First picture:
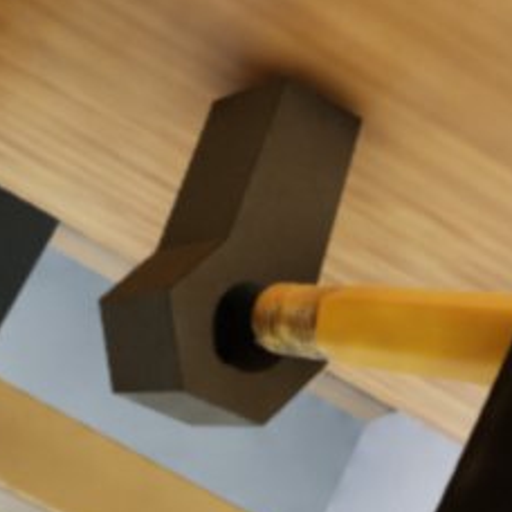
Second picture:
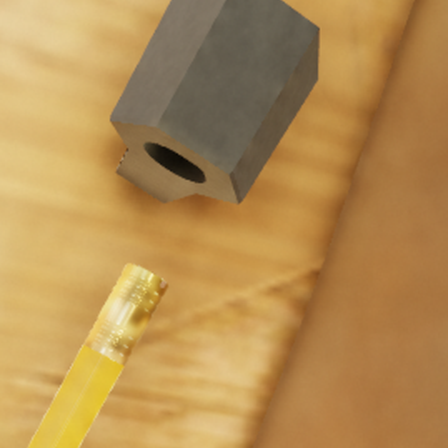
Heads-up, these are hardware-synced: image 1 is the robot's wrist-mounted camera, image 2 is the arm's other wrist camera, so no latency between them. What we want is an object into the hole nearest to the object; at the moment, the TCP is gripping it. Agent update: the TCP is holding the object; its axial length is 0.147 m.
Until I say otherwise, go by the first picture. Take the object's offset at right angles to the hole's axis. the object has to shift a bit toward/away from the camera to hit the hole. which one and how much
away, 4.9 mm

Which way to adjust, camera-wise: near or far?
Far.

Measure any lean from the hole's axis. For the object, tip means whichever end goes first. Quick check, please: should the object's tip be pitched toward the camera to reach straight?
Yes

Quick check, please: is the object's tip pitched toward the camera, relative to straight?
No

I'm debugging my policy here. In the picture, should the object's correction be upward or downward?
Downward

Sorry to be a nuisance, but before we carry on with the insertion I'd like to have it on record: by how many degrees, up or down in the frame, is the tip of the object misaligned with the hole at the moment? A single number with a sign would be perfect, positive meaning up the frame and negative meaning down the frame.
+5°
